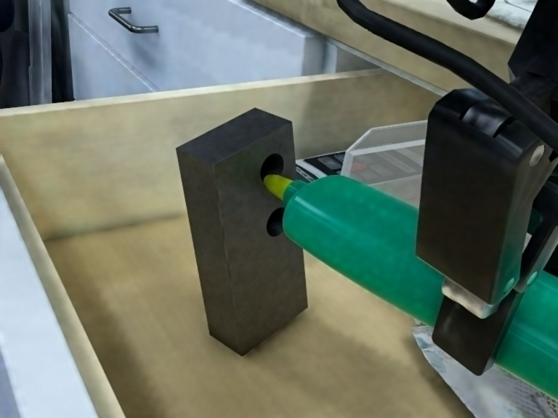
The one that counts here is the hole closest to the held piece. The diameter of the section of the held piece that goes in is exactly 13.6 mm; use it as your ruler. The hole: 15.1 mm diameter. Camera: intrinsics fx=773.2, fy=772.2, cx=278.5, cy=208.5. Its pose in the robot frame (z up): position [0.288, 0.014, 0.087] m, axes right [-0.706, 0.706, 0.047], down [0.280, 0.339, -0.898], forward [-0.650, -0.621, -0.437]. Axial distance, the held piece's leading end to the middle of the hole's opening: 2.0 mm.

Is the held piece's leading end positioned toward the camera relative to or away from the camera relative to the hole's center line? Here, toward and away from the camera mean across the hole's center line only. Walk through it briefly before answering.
Leading end at (267, 179), hole at (272, 168)
Gap along the axis ≈ 2.0 mm
Pushed straight in, it lands at (264, 178)
Its miss has a component of 3.5 px toward the camera
Scale that way ≈ 1.41 px/mm
Offset = 3.5 / 1.41 = 2.5 mm
Final answer: Toward
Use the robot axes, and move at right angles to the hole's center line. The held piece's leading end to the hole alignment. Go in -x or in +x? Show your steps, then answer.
Move down in the image ≈ -5.4 mm, along [0.52, 0.00, -0.85]
Move away from the camera ≈ 2.5 mm, along [-0.85, 0.00, -0.52]
x: -5.4 × 0.52 + 2.5 × -0.85 = -4.9 mm
Final answer: -x
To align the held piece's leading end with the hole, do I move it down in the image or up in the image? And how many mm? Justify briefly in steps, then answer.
Leading end at (267, 179), hole at (272, 168)
Gap along the axis ≈ 2.0 mm
Pushed straight in, it lands at (264, 178)
Its miss has a component of 11.7 px down in the image
Scale that way ≈ 2.18 px/mm
Offset = 11.7 / 2.18 = 5.4 mm
Final answer: 5.4 mm up
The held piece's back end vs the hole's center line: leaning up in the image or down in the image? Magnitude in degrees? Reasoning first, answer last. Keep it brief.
Leading end at (267, 179)
50 mm back along its center line: (348, 223)
If it were straight, that would be at (351, 217)
The difference has a component of 6.4 px down in the image
At about 2.4 px/mm, that's 6.4 / 2.4 = 2.7 mm
Its back end leans asin(2.7 / 50) = 3° that way, so its leading end points up in the image
Final answer: 3 degrees down
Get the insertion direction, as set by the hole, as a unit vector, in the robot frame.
[0.00, -1.00, 0.00]
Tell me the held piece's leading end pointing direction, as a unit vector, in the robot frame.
[-0.02, -1.00, 0.05]
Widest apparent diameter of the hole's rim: 33 px
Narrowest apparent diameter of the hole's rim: 21 px
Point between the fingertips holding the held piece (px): (496, 330)
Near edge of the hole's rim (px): (262, 164)
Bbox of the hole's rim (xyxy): [260, 153, 283, 184]
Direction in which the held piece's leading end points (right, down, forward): [-0.69, -0.39, 0.62]
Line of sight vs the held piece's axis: 50 degrees
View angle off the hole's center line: 50 degrees
